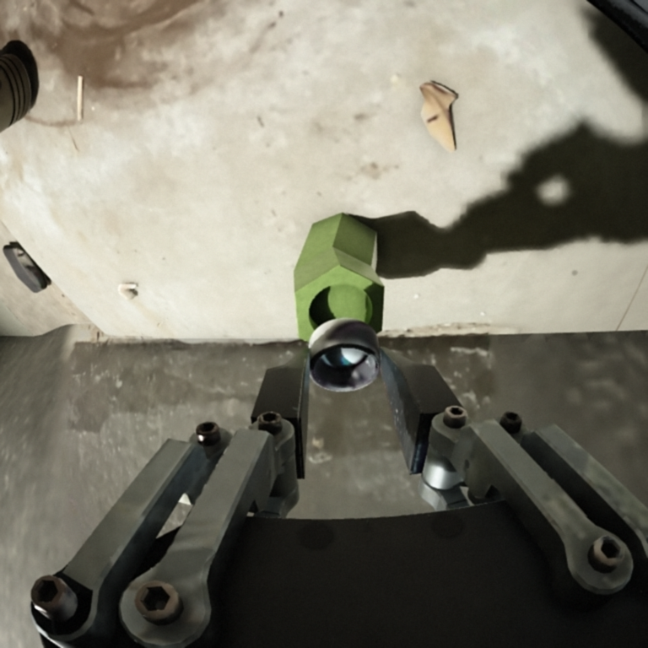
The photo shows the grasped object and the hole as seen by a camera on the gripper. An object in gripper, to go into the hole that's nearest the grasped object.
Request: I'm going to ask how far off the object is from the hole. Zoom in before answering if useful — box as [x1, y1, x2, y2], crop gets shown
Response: [230, 250, 390, 410]
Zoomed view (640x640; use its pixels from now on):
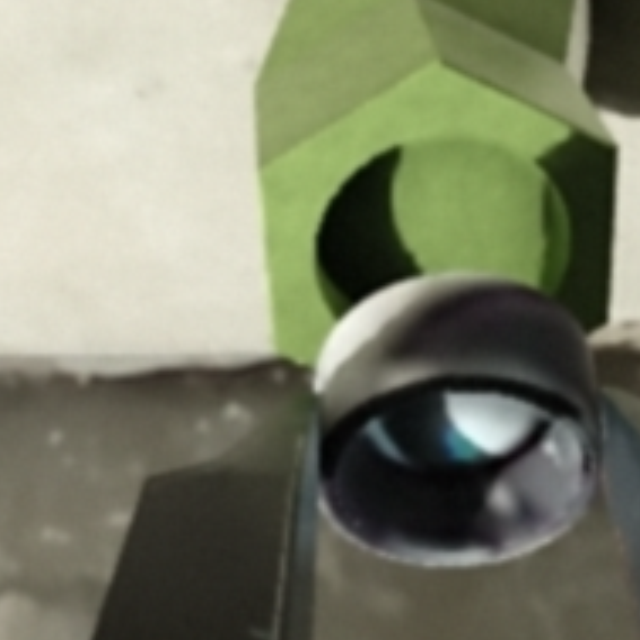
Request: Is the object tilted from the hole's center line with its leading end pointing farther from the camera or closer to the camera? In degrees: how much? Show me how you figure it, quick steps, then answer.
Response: Leading end at (454, 371)
10 mm back along its center line: (460, 440)
If it were straight, that would be at (469, 424)
The difference has a component of 13.9 px farther from the camera
At about 7.75 px/mm, that's 13.9 / 7.75 = 1.8 mm
Its back end leans asin(1.8 / 10) = 10° that way, so its leading end points closer to the camera
=> Closer, 10°
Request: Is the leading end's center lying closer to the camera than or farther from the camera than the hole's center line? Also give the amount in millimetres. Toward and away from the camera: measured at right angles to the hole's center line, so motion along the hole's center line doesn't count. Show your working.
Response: Leading end at (454, 371), hole at (443, 253)
Gap along the axis ≈ 17.6 mm
Pushed straight in, it lands at (432, 291)
Its miss has a component of 33.6 px farther from the camera
Scale that way ≈ 7.27 px/mm
Offset = 33.6 / 7.27 = 4.6 mm
=> Farther, 4.6 mm
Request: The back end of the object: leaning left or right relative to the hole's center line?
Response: Left
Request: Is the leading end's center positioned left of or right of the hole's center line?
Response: Left
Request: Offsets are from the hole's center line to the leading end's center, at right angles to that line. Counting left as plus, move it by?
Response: -2.5 mm
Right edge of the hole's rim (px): (568, 217)
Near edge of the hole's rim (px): (410, 139)
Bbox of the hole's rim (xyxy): [314, 135, 570, 362]
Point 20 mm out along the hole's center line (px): (470, 342)
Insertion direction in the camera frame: [-0.10, -0.50, 0.86]
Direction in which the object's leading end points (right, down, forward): [-0.01, -0.67, 0.74]
